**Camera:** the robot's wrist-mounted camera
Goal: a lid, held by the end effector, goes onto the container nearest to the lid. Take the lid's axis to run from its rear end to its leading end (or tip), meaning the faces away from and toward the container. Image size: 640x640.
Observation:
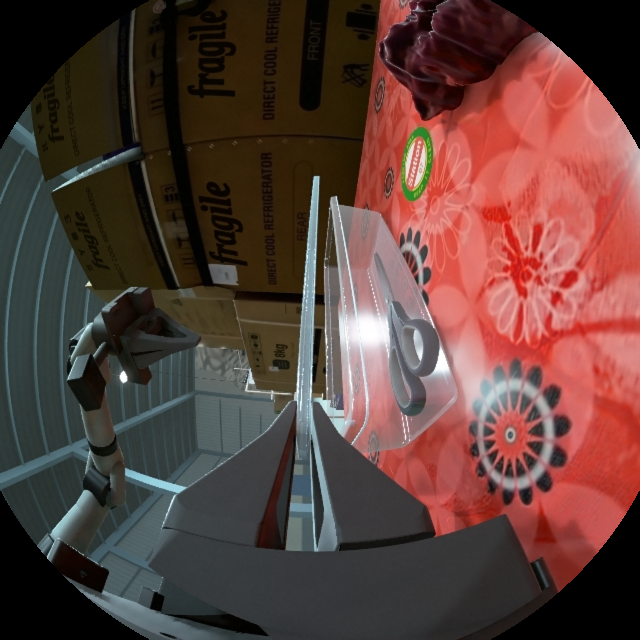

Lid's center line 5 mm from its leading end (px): (308, 286)
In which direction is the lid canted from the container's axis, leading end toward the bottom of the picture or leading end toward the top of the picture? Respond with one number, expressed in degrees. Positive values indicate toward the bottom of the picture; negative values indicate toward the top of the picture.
0
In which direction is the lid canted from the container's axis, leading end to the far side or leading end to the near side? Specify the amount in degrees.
0 degrees
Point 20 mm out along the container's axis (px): (309, 297)
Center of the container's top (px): (330, 298)
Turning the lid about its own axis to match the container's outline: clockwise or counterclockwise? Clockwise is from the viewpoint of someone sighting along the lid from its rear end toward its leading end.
Counterclockwise
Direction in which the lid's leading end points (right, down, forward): [1.00, 0.05, 0.04]
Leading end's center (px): (313, 287)
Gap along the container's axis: 16.6 mm
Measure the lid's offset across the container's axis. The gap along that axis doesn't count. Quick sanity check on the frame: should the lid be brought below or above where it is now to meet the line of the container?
Below
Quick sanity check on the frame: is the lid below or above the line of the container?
Above
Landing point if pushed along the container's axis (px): (331, 288)
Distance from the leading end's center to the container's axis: 9.9 mm
